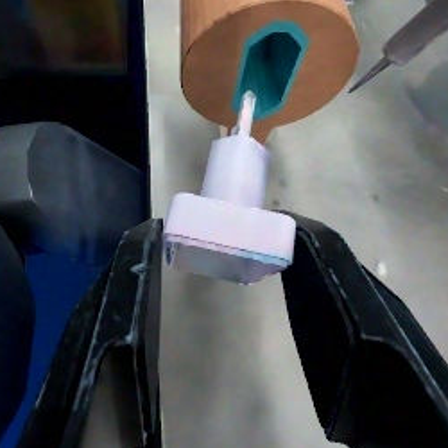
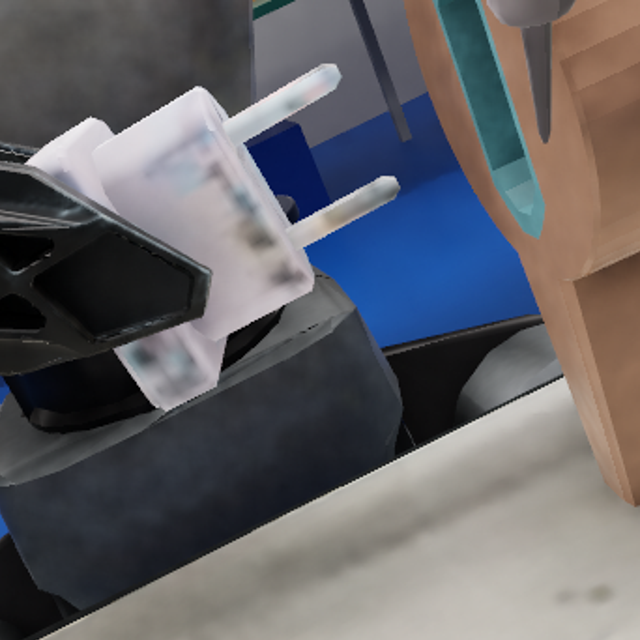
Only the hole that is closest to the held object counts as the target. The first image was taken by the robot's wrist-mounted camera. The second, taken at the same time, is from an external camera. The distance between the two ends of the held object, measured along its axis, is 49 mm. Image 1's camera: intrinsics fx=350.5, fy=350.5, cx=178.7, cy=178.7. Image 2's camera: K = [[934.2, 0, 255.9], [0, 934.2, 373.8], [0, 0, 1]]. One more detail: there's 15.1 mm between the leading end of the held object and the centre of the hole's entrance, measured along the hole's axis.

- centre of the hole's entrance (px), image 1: (265, 78)
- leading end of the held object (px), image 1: (243, 111)
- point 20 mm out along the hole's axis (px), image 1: (273, 126)
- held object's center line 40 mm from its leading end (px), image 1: (221, 235)
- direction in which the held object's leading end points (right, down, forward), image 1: [0.22, -0.90, 0.37]
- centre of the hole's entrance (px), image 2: (485, 95)
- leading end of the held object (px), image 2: (368, 128)
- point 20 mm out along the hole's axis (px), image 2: (354, 155)
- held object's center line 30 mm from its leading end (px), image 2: (198, 224)
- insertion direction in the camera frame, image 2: [0.91, -0.42, -0.03]
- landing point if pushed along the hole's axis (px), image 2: (461, 85)
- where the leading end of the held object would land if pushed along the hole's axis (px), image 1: (239, 75)
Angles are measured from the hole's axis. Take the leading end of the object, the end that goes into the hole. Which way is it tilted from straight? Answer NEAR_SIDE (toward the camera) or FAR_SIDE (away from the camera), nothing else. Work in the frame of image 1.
NEAR_SIDE
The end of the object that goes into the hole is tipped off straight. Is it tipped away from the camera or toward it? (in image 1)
toward
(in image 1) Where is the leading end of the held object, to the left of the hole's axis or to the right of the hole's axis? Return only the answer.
left
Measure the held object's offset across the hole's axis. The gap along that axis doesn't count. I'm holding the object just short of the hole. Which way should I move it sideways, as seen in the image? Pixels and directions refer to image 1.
Right.
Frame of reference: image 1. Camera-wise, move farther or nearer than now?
Farther
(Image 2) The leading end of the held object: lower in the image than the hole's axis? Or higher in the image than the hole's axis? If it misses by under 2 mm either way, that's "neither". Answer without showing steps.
higher
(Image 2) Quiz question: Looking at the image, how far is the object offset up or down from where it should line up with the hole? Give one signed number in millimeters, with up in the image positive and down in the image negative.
+2.7 mm
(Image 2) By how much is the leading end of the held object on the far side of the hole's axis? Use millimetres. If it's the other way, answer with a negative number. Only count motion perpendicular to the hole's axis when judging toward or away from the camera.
8.7
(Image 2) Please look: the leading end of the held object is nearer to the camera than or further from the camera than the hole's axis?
further
